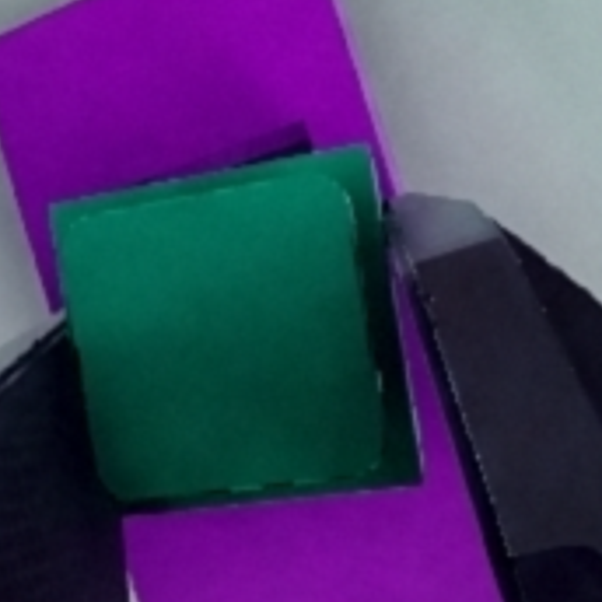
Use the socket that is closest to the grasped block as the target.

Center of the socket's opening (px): (225, 279)
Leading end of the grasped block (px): (258, 327)
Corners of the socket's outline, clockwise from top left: (82, 202), (304, 118), (383, 363), (151, 429)
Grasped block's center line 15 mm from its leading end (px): (234, 336)
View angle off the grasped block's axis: 10°
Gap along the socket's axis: 13.6 mm
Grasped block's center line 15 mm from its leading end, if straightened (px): (222, 339)
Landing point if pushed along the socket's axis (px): (284, 319)
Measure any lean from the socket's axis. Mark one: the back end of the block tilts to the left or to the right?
right
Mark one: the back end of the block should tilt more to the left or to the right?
left
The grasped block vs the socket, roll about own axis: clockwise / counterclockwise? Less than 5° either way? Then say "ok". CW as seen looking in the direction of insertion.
Clockwise
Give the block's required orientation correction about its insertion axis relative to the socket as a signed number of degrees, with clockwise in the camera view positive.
-8°
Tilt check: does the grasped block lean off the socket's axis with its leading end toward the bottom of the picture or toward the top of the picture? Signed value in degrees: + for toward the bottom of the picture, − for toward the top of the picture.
1
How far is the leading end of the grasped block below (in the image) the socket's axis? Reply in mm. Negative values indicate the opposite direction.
5.0
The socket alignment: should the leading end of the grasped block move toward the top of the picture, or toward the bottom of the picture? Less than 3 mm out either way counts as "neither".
Up
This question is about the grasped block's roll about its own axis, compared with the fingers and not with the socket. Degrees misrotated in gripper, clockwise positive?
+8°
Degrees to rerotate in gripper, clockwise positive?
-8°
